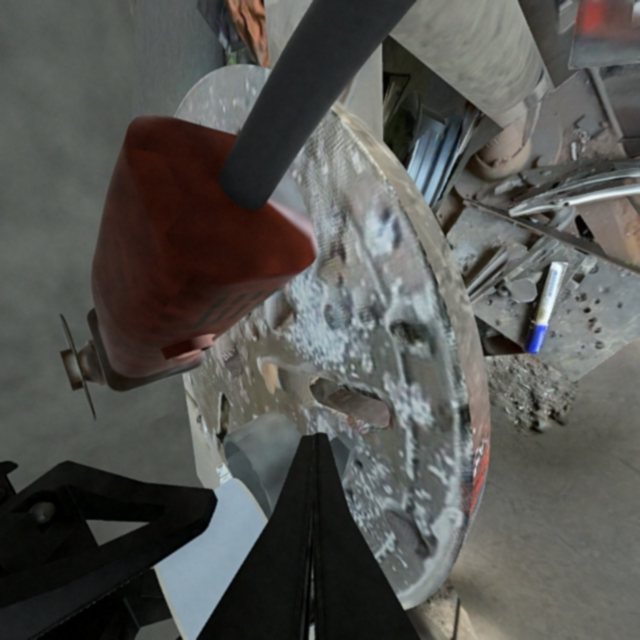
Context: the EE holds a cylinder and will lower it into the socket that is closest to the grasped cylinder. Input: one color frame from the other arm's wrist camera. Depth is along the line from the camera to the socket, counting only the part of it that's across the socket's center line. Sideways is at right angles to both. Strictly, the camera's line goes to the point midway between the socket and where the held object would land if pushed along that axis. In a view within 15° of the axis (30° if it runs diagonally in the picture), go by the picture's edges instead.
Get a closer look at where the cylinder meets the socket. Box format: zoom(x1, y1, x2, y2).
zoom(150, 370, 420, 640)
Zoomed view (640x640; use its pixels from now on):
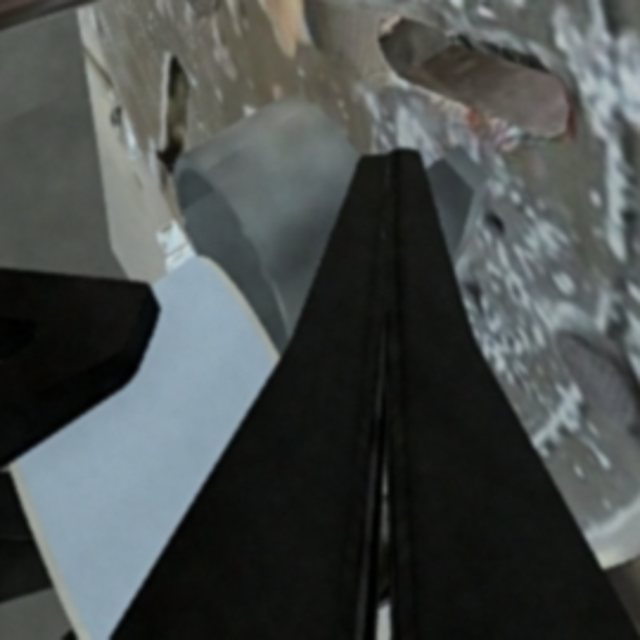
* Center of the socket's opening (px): (225, 263)
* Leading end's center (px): (250, 344)
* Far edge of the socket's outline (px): (208, 281)
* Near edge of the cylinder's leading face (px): (271, 334)
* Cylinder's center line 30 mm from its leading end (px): (63, 517)
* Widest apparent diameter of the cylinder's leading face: 225 px
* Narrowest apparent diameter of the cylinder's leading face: 42 px
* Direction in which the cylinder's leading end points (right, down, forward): [0.70, -0.32, 0.64]
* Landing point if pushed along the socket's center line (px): (258, 337)

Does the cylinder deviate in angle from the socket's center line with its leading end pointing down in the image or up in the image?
Up
